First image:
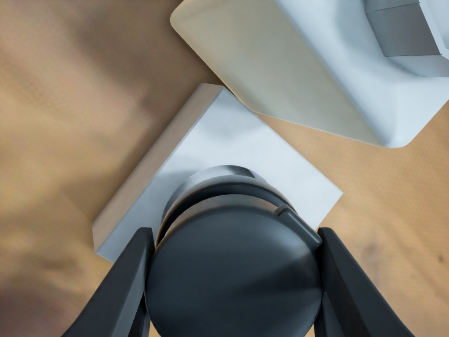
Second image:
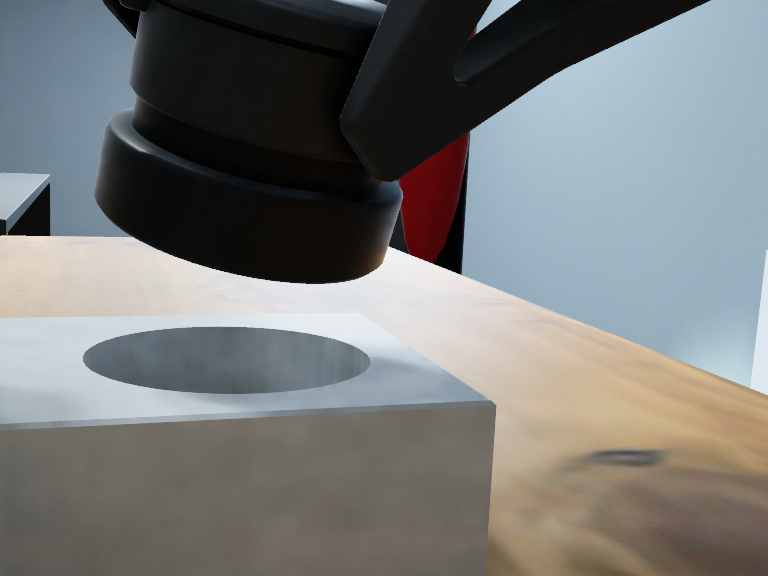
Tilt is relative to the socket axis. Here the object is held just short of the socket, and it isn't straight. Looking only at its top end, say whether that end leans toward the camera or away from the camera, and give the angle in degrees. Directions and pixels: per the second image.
Toward the camera, 13°
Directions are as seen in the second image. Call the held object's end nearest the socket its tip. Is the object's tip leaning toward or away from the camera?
It's leaning away from the camera.
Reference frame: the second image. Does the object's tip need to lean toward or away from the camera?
It needs to lean toward the camera.
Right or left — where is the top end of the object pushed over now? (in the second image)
It is pushed over to the right.
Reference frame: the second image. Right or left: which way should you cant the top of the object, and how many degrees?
Left, 11 degrees
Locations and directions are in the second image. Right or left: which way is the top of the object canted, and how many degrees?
Right, 11 degrees
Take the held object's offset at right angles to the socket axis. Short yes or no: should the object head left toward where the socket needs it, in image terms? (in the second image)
Yes
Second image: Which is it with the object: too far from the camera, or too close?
Too close to the camera, 5 mm.
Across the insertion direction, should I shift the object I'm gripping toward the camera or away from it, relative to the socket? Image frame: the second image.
I should shift it away from the camera.
